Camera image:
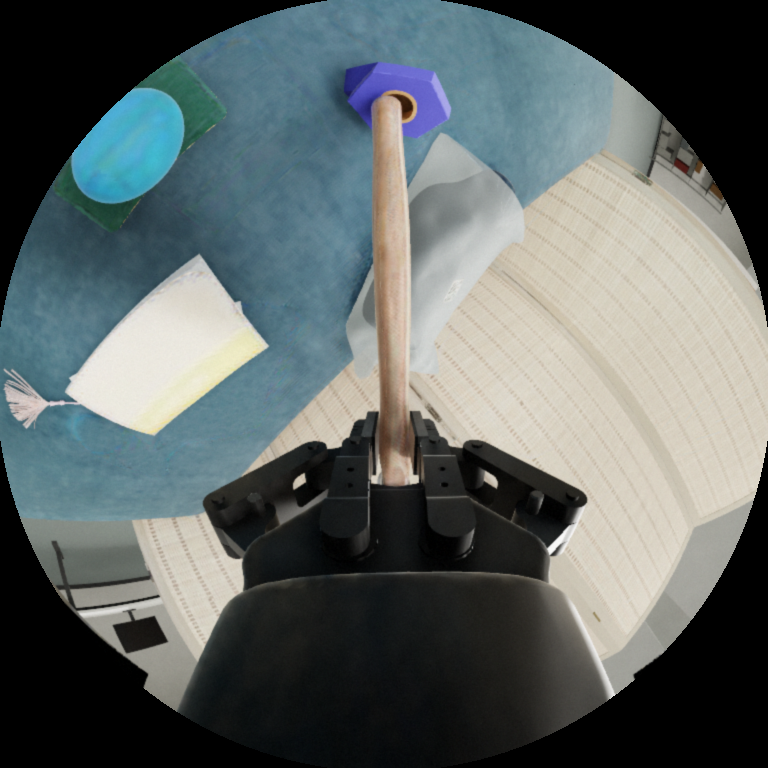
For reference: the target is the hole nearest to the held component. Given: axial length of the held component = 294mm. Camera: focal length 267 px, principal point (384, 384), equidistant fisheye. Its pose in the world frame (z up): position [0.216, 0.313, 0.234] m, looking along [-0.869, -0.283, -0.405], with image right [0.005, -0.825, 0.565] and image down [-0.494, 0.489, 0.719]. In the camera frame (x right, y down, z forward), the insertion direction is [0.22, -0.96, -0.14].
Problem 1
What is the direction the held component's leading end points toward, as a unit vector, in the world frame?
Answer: [0.61, -0.43, -0.67]
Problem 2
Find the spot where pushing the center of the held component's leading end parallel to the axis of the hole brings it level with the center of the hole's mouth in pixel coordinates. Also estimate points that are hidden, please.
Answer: (386, 105)
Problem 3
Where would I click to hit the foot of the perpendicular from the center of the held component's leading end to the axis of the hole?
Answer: (396, 109)
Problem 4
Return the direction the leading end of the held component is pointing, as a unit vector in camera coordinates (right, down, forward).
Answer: [-0.02, -0.99, -0.14]
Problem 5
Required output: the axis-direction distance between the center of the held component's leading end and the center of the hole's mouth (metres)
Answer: 0.0023 m
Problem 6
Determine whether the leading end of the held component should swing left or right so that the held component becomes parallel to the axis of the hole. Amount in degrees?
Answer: right, 14°
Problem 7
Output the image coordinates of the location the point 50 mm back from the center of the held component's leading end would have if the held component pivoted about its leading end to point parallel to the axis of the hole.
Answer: (368, 149)
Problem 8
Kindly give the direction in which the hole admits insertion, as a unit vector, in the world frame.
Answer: [0.60, -0.62, -0.51]
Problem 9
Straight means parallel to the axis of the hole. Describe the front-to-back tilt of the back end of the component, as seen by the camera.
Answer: Leaning toward the camera
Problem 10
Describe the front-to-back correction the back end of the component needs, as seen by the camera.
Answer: Leaning away from the camera
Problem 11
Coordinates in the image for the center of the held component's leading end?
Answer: (386, 107)
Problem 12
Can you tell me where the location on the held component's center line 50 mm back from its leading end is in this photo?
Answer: (388, 150)
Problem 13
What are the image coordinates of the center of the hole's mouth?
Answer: (397, 107)
